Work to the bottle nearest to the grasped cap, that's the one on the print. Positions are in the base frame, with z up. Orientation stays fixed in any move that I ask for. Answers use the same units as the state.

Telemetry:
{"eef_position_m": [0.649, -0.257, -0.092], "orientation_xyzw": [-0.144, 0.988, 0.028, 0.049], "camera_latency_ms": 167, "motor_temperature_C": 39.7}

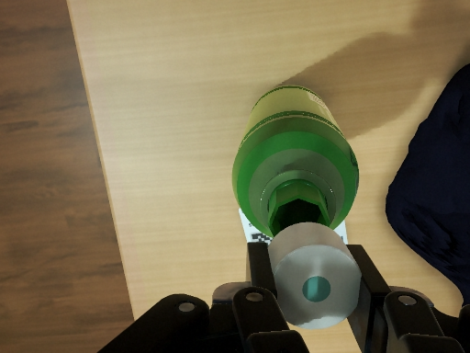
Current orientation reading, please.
[-0.144, 0.988, 0.028, 0.049]
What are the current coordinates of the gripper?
[0.649, -0.257, -0.092]
